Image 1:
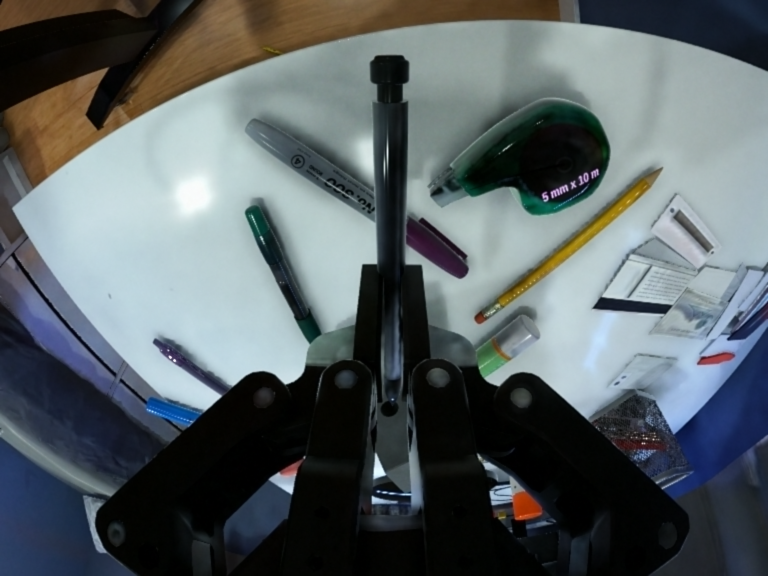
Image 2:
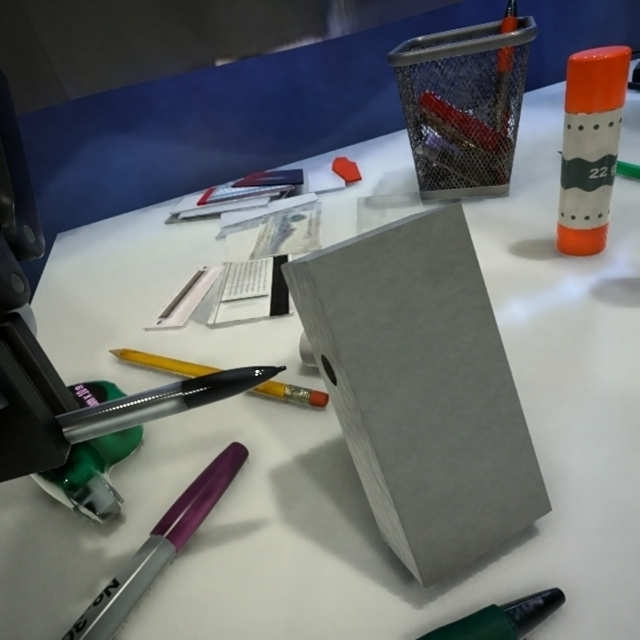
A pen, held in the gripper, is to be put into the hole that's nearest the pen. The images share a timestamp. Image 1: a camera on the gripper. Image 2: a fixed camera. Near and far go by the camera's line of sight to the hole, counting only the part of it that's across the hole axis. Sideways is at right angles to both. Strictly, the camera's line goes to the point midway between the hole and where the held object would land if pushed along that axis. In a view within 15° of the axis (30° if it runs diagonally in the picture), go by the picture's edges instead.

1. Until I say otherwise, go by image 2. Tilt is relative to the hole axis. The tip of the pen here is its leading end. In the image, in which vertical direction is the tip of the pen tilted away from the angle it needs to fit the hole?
Down
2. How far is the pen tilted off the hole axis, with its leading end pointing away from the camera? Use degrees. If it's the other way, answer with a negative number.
-12
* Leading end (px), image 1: x=392, y=404
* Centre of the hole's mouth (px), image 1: x=389, y=408
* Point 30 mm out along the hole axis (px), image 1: x=372, y=378
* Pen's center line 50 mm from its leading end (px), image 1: x=392, y=339
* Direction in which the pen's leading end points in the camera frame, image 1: [0.02, 0.75, 0.67]
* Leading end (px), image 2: x=286, y=367
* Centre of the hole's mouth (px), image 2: x=328, y=370
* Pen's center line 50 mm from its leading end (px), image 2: x=111, y=416
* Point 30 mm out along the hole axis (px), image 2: x=229, y=415
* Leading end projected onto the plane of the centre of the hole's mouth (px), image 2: x=319, y=352
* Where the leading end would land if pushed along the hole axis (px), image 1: x=397, y=413
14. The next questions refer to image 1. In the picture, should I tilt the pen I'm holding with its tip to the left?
No
